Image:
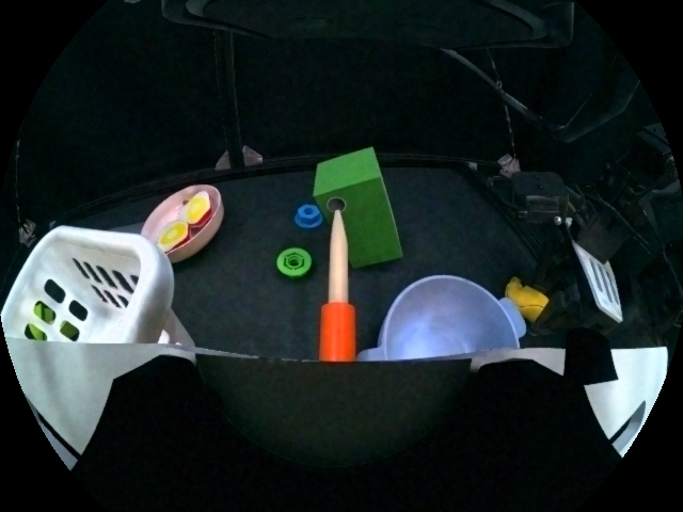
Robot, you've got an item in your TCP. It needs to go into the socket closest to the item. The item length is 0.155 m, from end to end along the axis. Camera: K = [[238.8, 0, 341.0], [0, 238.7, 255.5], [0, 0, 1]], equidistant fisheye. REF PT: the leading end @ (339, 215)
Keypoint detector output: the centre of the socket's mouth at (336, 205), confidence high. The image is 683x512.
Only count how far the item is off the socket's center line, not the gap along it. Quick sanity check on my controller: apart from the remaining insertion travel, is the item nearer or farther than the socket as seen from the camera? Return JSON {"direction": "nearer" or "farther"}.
{"direction": "farther"}

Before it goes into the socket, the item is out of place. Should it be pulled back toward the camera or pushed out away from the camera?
Pulled back

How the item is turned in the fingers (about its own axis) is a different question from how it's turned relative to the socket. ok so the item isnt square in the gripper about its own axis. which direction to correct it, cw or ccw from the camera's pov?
cw

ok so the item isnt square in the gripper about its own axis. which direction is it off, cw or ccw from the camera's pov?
ccw

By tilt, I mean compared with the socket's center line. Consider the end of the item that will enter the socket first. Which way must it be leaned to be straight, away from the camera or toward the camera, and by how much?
Away from the camera, 5°

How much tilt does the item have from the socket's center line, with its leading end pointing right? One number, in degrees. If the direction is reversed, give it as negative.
1
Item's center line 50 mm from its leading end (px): (338, 271)
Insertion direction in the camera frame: [-0.01, -0.78, 0.63]
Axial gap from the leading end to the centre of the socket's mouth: 6.8 mm
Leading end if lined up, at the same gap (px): (336, 210)
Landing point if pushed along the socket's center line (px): (339, 209)
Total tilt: 5°
